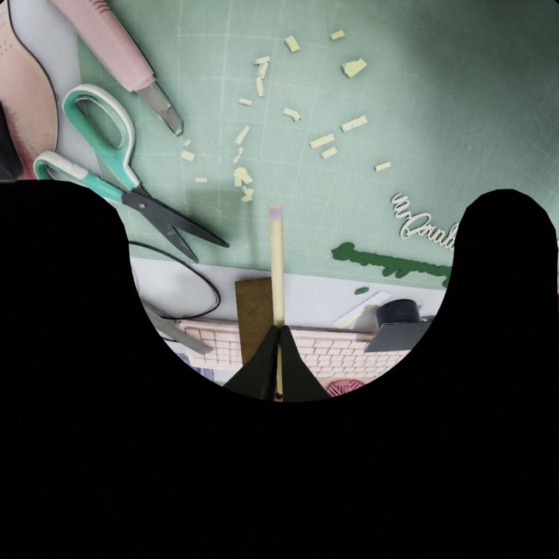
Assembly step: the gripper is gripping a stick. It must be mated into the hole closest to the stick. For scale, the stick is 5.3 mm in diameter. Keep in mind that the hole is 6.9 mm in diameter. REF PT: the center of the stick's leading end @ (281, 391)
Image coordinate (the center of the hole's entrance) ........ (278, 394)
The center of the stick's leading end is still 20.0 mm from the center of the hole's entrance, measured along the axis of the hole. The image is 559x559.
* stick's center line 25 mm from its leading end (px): (281, 370)
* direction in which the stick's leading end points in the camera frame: [0.03, 0.82, 0.57]
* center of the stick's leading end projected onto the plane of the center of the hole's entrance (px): (281, 397)
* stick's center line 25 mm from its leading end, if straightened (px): (282, 381)
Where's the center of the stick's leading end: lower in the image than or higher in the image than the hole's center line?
lower
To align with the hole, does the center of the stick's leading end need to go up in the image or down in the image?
up
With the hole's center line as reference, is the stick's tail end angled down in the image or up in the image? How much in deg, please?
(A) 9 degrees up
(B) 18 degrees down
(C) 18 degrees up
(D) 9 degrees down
C
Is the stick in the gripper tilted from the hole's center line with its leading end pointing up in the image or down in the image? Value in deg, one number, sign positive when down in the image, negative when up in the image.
+18
